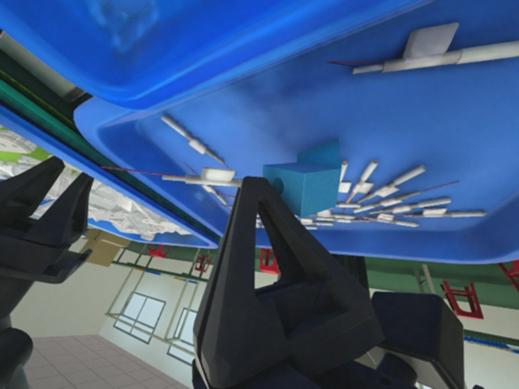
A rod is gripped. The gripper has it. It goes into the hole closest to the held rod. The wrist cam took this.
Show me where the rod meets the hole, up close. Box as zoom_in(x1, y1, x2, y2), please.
zoom_in(210, 150, 310, 250)
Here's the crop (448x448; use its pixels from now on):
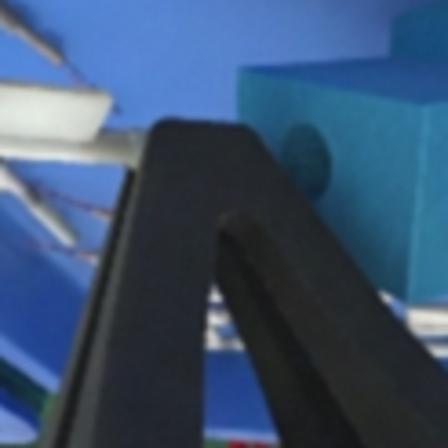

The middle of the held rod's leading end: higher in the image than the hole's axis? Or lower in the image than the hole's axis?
Higher

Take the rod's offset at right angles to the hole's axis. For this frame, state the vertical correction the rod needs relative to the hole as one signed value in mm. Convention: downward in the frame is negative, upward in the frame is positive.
-1.6 mm

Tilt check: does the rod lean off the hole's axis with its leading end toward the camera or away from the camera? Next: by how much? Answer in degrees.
Toward, 5°

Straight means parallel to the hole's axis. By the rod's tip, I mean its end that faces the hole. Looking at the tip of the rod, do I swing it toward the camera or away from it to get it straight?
Away

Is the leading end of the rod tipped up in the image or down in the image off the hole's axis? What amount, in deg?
Down, 12°

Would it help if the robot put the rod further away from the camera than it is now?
No

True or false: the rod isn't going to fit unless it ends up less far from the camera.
True

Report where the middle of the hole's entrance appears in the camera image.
(304, 162)

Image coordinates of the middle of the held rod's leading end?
(262, 157)

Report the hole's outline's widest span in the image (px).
80 px

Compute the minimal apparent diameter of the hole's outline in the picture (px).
50 px

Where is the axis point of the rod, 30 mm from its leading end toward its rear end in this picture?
(50, 140)

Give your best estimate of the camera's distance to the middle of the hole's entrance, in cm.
10.4 cm

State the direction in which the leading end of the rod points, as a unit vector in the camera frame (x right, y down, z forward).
[0.89, 0.04, 0.45]

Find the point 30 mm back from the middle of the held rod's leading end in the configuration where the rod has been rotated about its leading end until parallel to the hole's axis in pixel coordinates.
(60, 189)

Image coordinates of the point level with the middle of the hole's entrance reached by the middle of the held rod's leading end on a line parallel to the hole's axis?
(282, 154)
